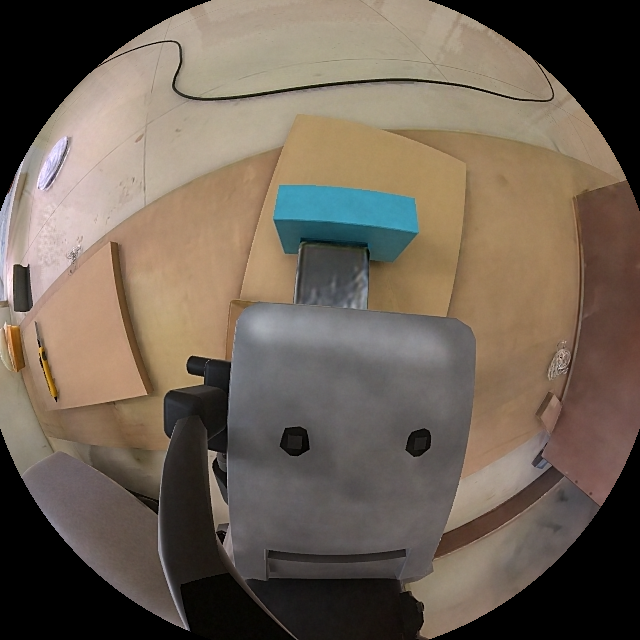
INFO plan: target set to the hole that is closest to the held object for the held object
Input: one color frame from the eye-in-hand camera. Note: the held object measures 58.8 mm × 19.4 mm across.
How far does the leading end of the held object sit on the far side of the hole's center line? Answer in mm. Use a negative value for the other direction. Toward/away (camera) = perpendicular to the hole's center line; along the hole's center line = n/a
-3.9
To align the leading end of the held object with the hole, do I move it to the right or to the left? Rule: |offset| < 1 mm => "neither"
neither
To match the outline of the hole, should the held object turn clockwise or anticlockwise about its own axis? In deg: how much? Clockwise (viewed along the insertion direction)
0 degrees
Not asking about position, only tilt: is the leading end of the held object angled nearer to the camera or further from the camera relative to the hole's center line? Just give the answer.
nearer
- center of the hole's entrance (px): x=334, y=245
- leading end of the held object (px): x=334, y=247
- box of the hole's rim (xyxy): [297, 237, 373, 254]
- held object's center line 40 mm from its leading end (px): x=331, y=292
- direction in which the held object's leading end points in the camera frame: [0.08, -0.99, 0.07]
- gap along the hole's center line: 3.4 mm
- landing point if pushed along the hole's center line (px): x=334, y=243
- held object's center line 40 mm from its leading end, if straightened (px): x=331, y=292
